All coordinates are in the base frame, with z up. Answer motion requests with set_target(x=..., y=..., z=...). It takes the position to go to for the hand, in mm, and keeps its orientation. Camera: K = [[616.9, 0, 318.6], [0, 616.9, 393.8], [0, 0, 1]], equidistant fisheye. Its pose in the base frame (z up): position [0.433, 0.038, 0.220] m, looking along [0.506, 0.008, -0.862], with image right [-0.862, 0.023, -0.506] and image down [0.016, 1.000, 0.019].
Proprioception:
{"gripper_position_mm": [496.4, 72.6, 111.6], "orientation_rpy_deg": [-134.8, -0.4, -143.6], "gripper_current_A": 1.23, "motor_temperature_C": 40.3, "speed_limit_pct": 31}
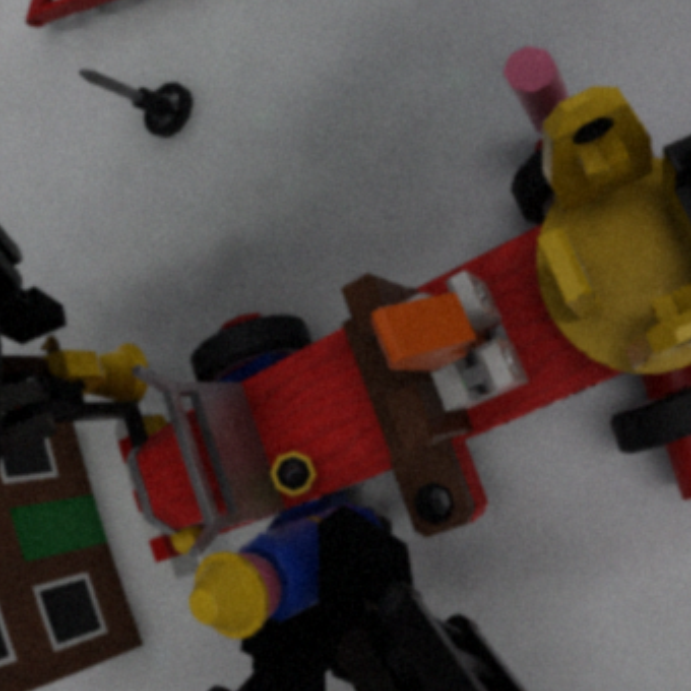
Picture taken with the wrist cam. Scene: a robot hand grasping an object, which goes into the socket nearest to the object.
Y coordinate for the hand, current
72.6 mm
